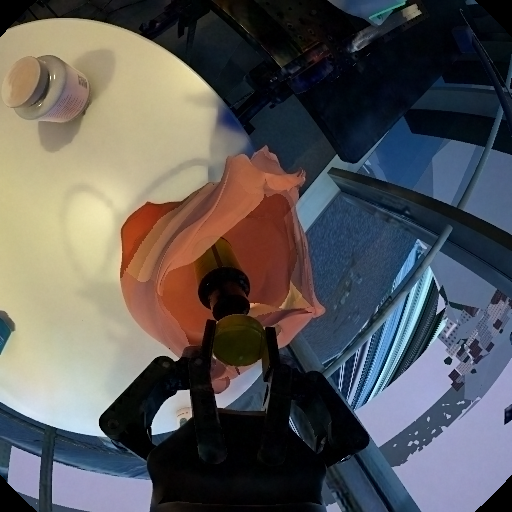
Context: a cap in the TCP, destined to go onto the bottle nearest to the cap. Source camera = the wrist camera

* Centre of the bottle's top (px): (231, 310)
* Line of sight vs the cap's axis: 41°
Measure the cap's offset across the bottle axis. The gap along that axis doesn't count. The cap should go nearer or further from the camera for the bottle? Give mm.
Nearer, 4.3 mm.
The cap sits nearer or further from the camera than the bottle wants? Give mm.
Further, 4.3 mm.
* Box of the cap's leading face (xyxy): [213, 314, 264, 352]
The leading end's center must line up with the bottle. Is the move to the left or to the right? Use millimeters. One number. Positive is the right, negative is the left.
1.3
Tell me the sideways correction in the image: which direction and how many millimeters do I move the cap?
Right, 1.3 mm
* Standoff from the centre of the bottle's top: 24.8 mm
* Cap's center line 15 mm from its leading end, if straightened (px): (244, 349)
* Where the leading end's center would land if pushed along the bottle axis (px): (231, 314)
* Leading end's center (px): (238, 334)
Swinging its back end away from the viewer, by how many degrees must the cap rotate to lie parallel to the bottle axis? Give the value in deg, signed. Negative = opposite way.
10
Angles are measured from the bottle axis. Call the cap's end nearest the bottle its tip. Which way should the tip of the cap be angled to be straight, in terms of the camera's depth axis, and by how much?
Toward the camera, 10°
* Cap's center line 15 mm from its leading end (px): (238, 347)
